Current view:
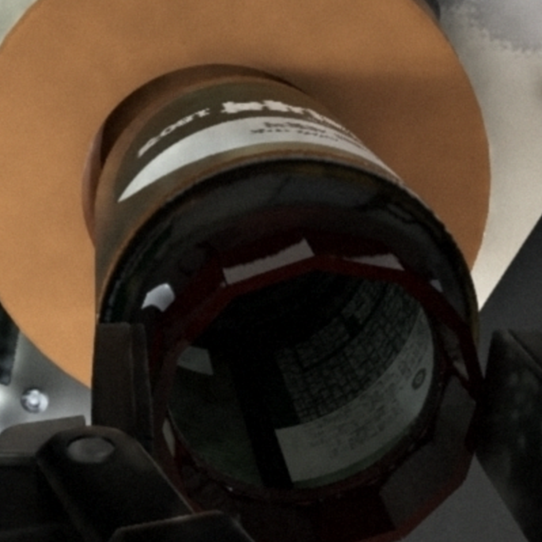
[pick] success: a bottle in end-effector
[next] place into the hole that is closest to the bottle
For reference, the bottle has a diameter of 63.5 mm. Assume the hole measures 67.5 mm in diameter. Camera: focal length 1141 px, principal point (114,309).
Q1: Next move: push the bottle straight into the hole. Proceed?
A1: Not yet. Swing the bottle's rear end 9° to the left and 7° away from the viewer, pivoting on its leading end. Shift the bottle 3.1 mm to the left and 2.3 mm away from the viewer. Then push it straight in.
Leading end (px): (229,208)
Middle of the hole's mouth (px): (217,201)
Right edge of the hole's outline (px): (355,222)
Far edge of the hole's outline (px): (197,322)
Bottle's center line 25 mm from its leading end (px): (242,239)
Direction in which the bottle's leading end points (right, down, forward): [-0.02, -0.35, 0.94]
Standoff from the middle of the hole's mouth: 10.0 mm
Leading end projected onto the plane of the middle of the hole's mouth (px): (231,194)
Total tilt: 11°
